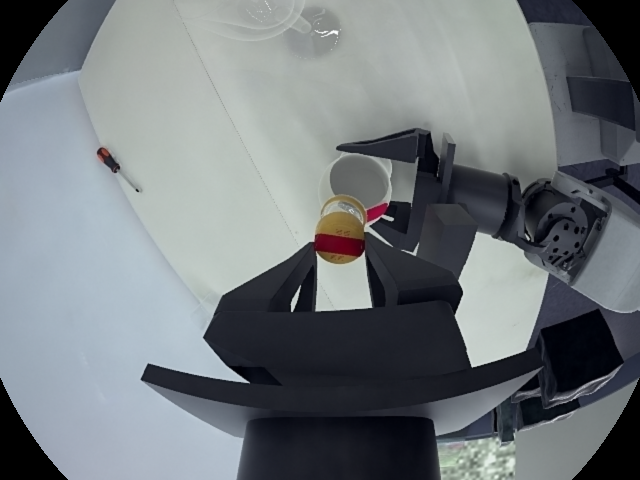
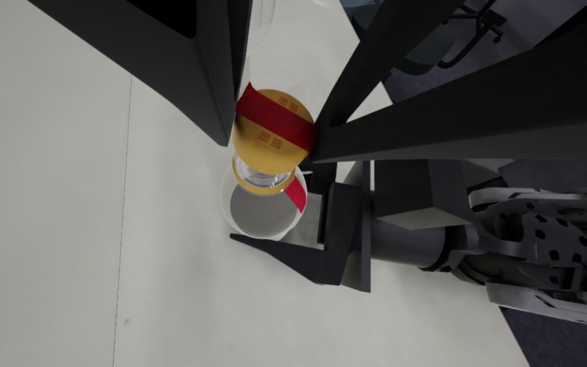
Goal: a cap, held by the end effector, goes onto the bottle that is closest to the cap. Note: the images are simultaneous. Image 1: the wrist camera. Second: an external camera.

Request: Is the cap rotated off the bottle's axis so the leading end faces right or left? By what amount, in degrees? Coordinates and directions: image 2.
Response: left, 13 degrees

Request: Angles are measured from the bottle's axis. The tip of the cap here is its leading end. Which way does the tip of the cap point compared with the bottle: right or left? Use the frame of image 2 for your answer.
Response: Left

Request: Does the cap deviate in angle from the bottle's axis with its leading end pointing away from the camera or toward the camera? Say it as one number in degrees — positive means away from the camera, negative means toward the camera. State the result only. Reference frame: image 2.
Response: 2

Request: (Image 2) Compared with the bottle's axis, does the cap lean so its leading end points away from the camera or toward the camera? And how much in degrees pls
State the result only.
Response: away, 2 degrees
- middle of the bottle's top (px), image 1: [338, 228]
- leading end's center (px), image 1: [339, 233]
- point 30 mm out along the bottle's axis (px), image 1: [325, 257]
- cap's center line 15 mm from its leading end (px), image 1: [339, 247]
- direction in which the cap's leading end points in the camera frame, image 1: [0.06, -0.56, 0.82]
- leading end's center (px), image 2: [270, 140]
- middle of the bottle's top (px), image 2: [264, 148]
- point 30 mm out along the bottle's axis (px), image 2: [266, 90]
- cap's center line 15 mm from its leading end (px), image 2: [281, 117]
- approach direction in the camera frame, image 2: [-0.15, 0.38, 0.91]
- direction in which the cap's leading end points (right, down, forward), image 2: [-0.36, 0.32, 0.88]
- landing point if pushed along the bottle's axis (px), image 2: [270, 148]
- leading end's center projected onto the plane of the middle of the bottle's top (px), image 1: [341, 228]

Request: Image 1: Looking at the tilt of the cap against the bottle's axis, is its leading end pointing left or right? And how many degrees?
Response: left, 12 degrees

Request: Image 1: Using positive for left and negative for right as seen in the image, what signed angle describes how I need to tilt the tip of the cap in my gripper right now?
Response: -12°
